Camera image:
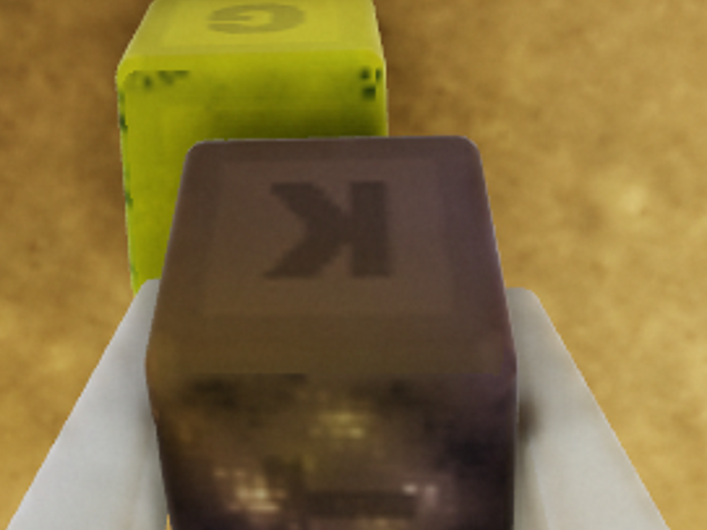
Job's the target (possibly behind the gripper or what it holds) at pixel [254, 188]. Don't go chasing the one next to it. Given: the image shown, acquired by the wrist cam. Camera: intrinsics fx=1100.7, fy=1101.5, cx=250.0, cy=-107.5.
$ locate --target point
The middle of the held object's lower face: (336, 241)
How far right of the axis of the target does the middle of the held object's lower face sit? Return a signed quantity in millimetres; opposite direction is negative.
11
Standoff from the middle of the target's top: 5 mm
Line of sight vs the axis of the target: 25 deg
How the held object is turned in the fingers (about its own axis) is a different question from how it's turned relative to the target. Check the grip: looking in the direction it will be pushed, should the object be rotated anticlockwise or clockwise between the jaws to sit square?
It should be rotated clockwise between the jaws.
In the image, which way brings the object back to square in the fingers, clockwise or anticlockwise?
clockwise
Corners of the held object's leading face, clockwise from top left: (187, 133), (475, 126), (474, 342), (214, 342)
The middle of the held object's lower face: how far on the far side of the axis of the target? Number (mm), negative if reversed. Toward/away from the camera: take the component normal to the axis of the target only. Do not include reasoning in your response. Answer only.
5
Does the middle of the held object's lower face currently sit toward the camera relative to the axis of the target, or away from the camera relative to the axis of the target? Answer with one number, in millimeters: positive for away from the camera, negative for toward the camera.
5
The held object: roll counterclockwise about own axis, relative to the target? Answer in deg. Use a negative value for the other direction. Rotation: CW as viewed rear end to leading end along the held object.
1
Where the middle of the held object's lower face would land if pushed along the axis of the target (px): (335, 225)
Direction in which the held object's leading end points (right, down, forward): [0.07, -0.42, 0.90]
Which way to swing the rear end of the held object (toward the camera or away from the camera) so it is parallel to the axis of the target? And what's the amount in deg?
15 deg toward
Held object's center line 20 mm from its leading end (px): (336, 365)
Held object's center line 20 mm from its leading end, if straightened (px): (340, 327)
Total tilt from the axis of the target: 15 deg
